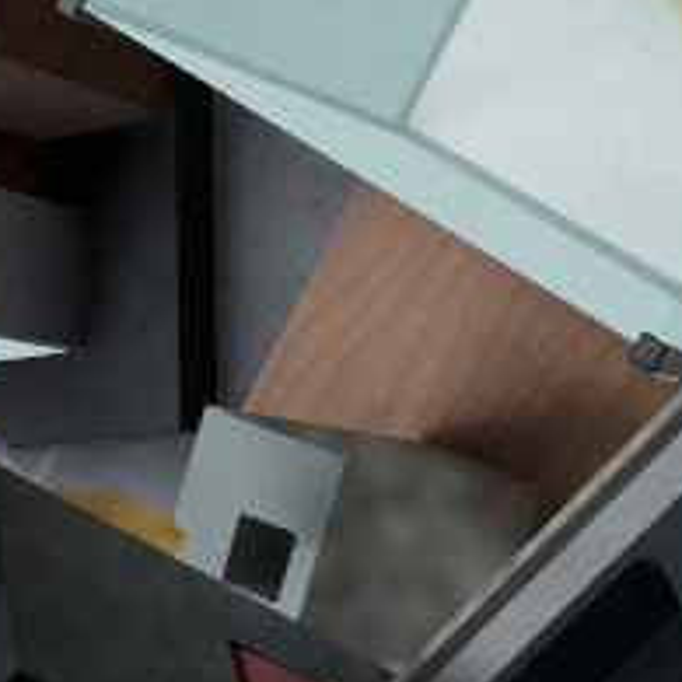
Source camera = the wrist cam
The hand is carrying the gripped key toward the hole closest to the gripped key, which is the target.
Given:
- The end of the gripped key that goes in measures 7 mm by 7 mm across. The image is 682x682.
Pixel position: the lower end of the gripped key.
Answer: [165, 544]
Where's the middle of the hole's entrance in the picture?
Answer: [258, 558]
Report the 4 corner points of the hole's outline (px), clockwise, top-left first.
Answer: [240, 512], [297, 534], [276, 604], [220, 580]
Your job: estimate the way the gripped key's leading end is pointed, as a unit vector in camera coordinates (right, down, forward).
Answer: [0.53, 0.03, 0.85]
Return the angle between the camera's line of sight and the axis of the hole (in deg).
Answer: 34°
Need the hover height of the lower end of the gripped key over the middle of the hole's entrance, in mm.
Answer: 17.0 mm
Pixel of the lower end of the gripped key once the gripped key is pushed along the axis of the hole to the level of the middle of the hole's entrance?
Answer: [257, 551]
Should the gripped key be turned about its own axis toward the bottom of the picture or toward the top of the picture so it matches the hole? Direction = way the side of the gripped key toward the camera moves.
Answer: Up
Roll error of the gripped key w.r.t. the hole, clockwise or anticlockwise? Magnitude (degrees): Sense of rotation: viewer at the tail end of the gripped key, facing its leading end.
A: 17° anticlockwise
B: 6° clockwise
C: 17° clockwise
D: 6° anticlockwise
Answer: C
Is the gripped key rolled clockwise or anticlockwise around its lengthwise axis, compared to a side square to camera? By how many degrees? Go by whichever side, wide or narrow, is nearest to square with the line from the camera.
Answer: Clockwise, 31°
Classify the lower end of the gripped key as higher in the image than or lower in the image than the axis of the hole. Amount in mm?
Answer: Higher, 0.7 mm
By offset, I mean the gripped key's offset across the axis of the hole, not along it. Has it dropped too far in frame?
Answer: No
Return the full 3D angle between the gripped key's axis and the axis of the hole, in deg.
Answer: 0°
